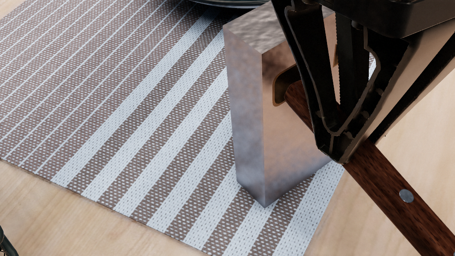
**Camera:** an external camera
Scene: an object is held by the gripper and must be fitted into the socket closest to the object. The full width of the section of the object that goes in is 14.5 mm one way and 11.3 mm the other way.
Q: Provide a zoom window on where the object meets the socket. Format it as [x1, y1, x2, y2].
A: [210, 10, 400, 200]
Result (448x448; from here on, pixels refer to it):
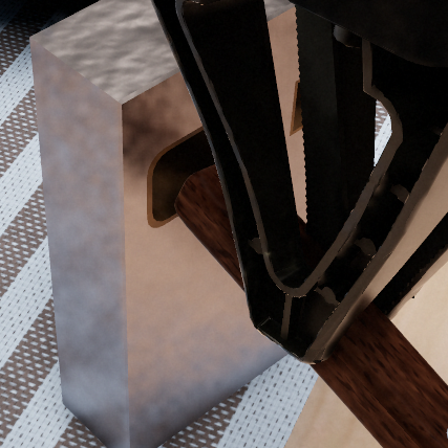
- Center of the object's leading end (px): (204, 178)
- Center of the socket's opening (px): (194, 169)
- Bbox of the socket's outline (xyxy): [152, 109, 236, 228]
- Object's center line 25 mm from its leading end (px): (295, 280)
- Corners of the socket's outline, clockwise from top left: (152, 160), (236, 109), (232, 178), (152, 228)
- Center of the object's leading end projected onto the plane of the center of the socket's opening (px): (186, 164)
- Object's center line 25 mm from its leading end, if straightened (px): (307, 254)
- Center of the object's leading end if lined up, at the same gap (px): (212, 183)
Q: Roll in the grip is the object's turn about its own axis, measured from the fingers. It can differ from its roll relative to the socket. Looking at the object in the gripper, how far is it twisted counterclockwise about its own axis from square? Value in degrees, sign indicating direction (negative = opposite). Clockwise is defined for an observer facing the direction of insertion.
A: 0
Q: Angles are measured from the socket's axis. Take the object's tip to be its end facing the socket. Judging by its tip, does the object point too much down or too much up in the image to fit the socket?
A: up
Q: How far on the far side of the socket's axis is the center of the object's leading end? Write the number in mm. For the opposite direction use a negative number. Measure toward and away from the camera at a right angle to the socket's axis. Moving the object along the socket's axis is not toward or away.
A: -3.2
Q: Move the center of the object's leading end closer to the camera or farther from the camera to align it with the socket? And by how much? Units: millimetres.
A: 3.2 mm farther
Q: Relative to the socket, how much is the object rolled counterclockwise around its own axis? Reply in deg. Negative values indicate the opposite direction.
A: -12
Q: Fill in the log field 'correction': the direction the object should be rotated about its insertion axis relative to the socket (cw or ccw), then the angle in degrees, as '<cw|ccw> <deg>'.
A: ccw 12
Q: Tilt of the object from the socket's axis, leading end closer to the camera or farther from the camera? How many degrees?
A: 10° closer
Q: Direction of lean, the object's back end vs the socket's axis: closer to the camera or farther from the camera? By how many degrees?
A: 10° farther
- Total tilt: 15°
